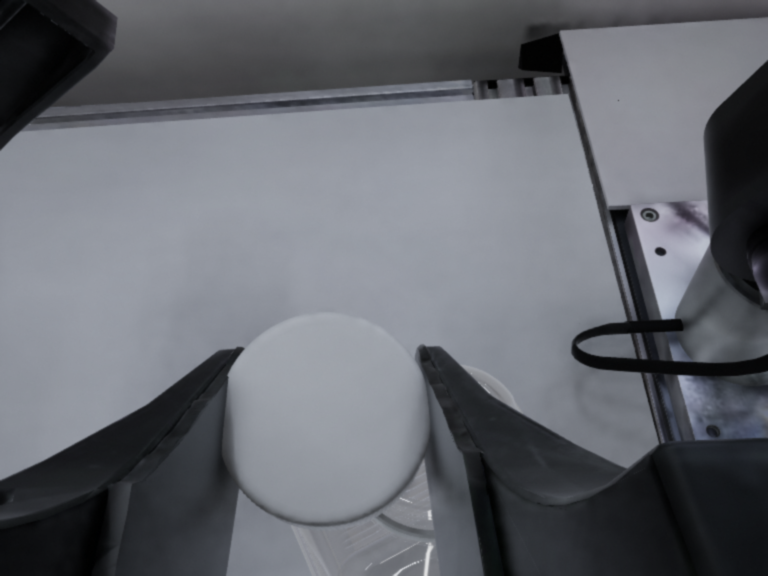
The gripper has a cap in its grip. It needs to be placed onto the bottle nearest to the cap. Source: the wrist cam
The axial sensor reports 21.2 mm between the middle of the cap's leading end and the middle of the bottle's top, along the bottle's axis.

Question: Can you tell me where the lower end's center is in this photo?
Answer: [328, 424]
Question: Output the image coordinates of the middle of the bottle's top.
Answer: [430, 429]
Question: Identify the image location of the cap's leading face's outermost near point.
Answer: [341, 529]
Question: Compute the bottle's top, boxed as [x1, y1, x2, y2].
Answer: [352, 360, 509, 508]
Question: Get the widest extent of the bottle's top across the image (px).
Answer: 157
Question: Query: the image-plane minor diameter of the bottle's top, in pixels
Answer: 147
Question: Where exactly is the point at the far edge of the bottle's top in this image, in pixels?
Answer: [416, 361]
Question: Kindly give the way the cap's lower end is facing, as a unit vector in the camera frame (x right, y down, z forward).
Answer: [-0.02, 0.36, 0.93]
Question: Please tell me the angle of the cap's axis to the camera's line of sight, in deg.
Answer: 11
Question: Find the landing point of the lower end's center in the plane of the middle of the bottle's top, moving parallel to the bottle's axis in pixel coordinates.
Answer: [340, 463]
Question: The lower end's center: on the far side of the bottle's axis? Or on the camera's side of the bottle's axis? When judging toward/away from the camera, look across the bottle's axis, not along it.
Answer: camera's side
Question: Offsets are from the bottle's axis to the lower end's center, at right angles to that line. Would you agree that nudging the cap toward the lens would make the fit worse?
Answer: Yes
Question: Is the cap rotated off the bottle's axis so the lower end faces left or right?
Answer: left
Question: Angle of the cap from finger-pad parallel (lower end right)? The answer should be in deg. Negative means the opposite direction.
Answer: 0
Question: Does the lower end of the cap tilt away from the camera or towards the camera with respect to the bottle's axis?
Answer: away
